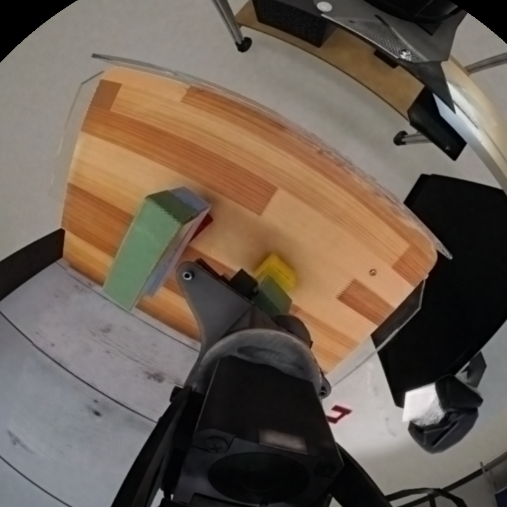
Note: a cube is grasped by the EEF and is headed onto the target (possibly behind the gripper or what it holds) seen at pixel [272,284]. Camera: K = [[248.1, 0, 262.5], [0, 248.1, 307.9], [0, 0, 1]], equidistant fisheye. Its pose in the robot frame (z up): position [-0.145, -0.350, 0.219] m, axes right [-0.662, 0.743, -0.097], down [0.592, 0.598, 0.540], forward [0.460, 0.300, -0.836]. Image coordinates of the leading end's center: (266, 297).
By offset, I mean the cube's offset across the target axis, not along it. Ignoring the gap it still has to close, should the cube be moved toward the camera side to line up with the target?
No
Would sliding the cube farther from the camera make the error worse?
No
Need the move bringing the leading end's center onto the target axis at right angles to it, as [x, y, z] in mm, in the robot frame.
[1.9, 4.7, 0.0]
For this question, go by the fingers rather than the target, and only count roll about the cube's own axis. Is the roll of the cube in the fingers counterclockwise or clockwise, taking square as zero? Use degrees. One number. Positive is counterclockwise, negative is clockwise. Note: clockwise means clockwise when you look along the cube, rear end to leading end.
-5
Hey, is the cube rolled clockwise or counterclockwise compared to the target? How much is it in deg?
5° clockwise
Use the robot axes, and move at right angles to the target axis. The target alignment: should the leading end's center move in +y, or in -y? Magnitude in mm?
4.7 mm +y
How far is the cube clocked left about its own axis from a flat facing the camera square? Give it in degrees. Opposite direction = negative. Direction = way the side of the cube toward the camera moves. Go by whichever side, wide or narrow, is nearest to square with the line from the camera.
-24
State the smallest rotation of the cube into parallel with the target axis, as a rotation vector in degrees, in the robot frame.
[-8, -4, 0]
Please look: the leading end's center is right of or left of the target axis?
Left
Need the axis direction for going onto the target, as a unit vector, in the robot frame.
[0.00, 0.00, -1.00]
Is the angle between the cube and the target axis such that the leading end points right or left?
Right
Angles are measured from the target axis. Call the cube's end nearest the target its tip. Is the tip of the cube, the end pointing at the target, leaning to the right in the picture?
Yes
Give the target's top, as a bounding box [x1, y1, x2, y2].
[248, 262, 296, 305]
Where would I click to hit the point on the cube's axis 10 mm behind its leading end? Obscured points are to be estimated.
(263, 303)
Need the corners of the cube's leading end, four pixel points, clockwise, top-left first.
(241, 293), (268, 272), (293, 300), (265, 319)
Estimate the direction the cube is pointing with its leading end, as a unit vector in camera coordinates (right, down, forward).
[0.24, -0.49, 0.84]
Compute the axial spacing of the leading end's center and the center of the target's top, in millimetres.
29.4
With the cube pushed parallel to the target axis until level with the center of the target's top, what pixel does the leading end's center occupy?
(269, 280)
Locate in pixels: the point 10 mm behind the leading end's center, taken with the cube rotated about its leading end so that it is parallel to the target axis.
(265, 304)
